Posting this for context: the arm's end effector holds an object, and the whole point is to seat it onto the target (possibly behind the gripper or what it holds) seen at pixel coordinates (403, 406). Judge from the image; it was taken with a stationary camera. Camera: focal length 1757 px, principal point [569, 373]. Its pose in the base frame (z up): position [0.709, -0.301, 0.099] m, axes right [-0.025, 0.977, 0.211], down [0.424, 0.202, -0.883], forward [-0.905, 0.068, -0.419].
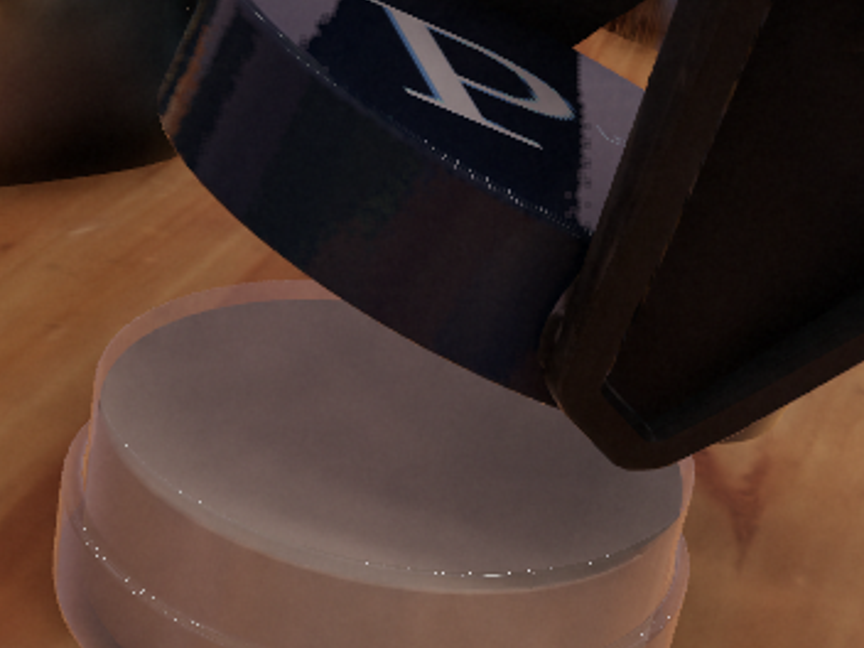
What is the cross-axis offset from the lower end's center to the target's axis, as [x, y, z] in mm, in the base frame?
[3.2, -4.2, 0.0]
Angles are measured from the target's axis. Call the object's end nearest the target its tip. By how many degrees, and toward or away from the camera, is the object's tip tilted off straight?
3 degrees, toward the camera.
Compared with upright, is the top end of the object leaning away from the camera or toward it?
away
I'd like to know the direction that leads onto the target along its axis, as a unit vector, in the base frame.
[0.00, 0.00, -1.00]
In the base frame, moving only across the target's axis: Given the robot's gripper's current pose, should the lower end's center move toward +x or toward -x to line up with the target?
+x
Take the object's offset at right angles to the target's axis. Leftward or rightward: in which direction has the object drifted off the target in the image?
Rightward
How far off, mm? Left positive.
-4 mm
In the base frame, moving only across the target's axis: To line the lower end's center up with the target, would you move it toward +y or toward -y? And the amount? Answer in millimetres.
-y, 4 mm
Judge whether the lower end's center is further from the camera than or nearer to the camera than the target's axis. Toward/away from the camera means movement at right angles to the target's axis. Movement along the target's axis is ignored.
further
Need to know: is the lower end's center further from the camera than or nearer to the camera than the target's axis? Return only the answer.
further
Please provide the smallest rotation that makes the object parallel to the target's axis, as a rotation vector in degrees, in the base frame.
[16, 3, 0]
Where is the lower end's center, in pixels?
[483, 240]
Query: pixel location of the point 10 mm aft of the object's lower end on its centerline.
[533, 147]
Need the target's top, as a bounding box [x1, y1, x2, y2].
[97, 279, 697, 573]
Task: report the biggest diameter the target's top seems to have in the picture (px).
612 px
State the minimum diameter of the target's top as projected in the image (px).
278 px
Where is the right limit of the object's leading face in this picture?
[779, 390]
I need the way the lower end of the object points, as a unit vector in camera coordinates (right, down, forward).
[-0.47, 0.82, 0.33]
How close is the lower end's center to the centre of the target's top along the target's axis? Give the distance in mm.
17 mm
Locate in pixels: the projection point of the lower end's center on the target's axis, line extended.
[435, 243]
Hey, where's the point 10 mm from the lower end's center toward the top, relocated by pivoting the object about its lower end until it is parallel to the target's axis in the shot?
[504, 139]
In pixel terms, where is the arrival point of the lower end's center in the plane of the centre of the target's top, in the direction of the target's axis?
[449, 400]
